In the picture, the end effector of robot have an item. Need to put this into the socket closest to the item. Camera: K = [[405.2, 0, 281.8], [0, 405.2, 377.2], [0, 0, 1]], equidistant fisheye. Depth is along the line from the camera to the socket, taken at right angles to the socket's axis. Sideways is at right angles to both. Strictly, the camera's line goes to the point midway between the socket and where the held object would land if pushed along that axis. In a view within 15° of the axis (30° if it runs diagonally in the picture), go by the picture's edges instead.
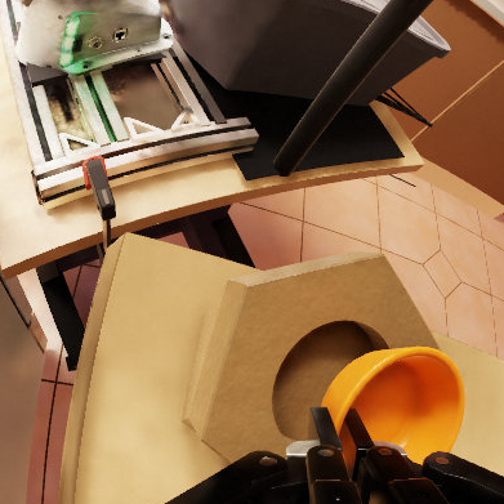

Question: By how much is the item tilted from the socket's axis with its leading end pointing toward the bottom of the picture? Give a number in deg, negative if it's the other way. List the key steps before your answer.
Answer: Leading end at (370, 409)
20 mm back along its center line: (395, 426)
If it were straight, that would be at (395, 425)
The difference has a component of 0.6 px toward the bottom of the picture
At about 2.21 px/mm, that's 0.6 / 2.21 = 0.3 mm
Its rear end leans asin(0.3 / 20) = 1° that way, so its leading end points toward the top of the picture
=> -1
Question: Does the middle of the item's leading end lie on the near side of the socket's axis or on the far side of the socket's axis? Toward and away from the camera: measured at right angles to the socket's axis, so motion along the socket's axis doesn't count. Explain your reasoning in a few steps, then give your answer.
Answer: Leading end at (370, 409), socket at (338, 391)
Gap along the axis ≈ 18.1 mm
Pushed straight in, it lands at (351, 396)
Its miss has a component of 13.8 px to the far side
Scale that way ≈ 1.51 px/mm
Offset = 13.8 / 1.51 = 9.1 mm
=> Far side
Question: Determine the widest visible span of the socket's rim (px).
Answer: 142
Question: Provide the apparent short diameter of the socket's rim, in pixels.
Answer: 113
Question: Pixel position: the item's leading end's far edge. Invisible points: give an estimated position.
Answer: (404, 431)
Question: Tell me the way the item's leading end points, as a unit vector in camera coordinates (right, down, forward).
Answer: [-0.40, -0.32, 0.86]
